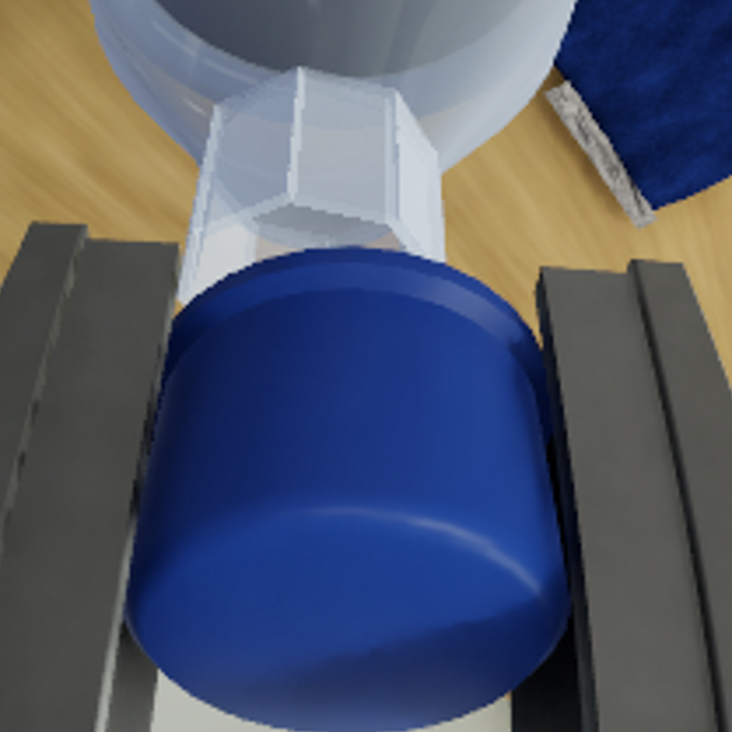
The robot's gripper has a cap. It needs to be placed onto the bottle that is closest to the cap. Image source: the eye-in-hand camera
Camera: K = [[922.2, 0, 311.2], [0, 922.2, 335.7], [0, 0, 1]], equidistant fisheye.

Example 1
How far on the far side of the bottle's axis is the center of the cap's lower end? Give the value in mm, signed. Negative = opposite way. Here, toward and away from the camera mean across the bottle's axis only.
-7.0

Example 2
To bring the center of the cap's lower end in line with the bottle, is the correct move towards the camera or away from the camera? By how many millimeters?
7.0 mm away

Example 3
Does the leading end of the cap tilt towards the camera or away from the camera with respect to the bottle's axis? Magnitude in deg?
12° away

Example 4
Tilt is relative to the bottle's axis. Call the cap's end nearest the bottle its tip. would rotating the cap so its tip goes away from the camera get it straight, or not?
no

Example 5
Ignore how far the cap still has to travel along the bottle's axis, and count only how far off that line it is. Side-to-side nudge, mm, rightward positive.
-4.3 mm

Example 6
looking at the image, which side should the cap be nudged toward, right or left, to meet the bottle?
left
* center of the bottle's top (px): (307, 290)
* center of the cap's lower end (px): (349, 412)
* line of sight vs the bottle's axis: 50°

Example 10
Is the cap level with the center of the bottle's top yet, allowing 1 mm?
no
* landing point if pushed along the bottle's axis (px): (353, 246)
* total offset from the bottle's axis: 8.2 mm
